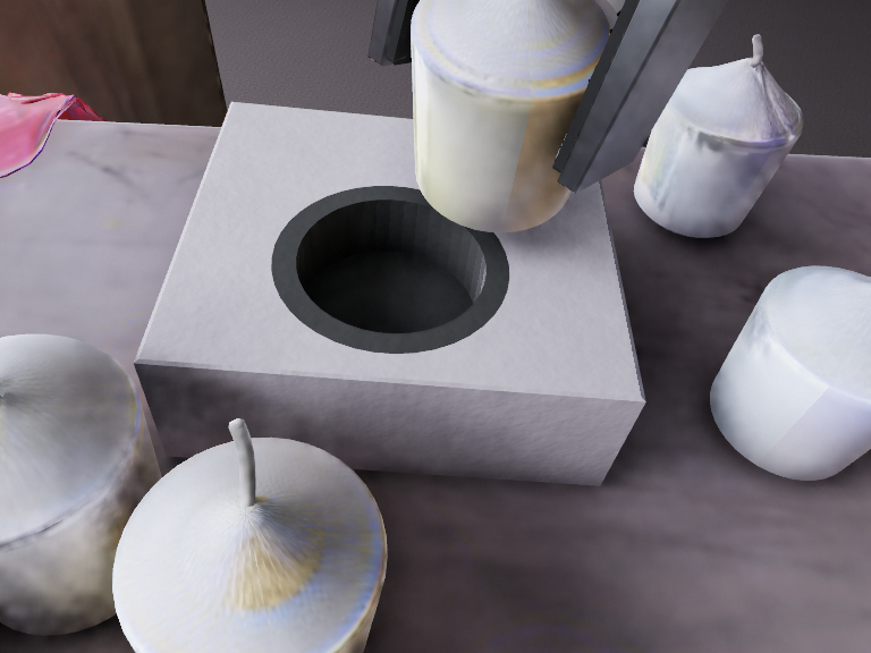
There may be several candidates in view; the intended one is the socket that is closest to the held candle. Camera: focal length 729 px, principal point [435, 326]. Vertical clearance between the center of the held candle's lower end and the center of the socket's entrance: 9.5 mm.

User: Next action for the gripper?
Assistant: Tilt the held candle's upper end 2° right and 9° away from the camera, pivoting on its leading end. Move the held candle 19.1 mm left and 20.3 mm towards the camera. Then slide it straight in.
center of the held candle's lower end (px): [493, 177]
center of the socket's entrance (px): [392, 261]
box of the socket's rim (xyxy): [296, 199, 486, 333]
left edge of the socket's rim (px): [298, 248]
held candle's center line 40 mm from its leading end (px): [518, 14]
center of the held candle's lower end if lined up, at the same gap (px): [394, 226]
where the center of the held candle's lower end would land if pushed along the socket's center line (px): [486, 211]
